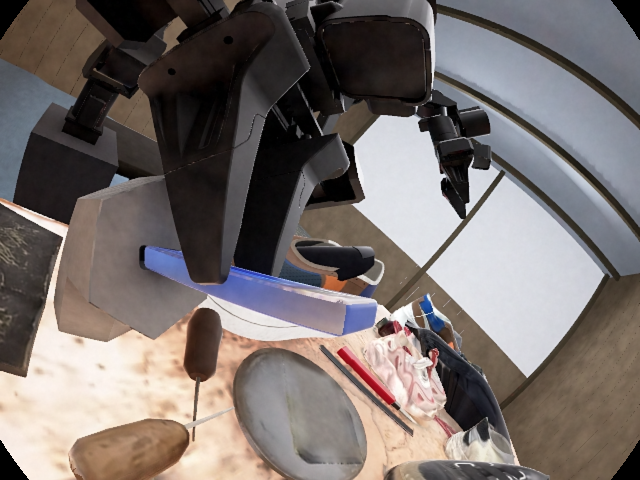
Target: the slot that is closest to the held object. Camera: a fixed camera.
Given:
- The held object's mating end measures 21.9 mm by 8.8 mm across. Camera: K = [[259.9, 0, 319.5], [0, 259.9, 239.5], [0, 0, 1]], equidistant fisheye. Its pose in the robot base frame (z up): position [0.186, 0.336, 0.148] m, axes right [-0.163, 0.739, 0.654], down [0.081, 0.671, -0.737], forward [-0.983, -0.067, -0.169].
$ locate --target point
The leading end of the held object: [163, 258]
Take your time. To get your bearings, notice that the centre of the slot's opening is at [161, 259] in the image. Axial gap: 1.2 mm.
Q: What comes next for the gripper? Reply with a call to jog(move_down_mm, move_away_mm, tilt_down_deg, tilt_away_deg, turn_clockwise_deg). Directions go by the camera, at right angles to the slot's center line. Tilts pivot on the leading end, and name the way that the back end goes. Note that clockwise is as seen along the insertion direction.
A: jog(0.5, -0.1, 0, -2, -2)
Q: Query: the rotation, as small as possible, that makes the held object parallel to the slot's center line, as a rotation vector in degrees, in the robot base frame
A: [1, 1, -1]
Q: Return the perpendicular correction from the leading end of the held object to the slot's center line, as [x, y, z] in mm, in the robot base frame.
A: [0.2, 0.2, -0.4]
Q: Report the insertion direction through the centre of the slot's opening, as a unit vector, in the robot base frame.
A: [-0.24, -0.79, -0.57]
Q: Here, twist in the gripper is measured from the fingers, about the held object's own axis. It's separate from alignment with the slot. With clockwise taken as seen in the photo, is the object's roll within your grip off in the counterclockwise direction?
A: Yes
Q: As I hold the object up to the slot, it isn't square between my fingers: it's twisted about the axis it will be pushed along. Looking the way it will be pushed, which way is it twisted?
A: Counterclockwise
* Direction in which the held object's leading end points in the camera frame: [-0.92, -0.14, 0.37]
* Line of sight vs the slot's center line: 34°
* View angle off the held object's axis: 36°
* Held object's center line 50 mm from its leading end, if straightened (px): [258, 289]
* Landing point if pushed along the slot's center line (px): [161, 258]
